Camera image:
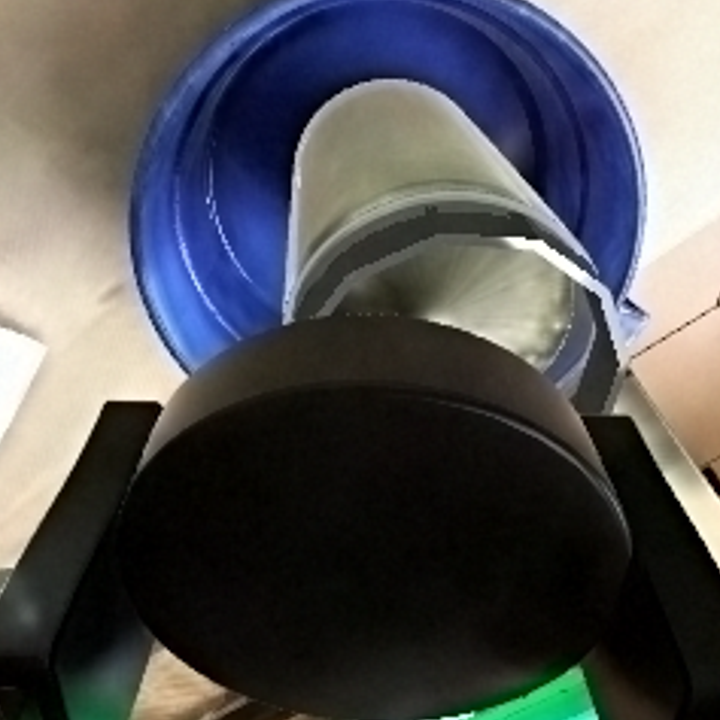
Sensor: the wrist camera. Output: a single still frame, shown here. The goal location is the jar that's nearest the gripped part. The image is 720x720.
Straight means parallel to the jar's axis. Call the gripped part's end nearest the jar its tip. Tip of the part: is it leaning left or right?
Right.
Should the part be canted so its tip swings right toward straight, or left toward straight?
Left
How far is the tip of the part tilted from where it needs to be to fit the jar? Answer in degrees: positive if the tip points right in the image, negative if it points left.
+3°
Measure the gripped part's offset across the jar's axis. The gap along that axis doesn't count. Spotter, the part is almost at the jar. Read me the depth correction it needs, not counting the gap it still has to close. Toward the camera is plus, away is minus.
+1 mm
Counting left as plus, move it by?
-13 mm
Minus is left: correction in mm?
13 mm
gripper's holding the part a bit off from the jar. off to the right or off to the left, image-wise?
to the left
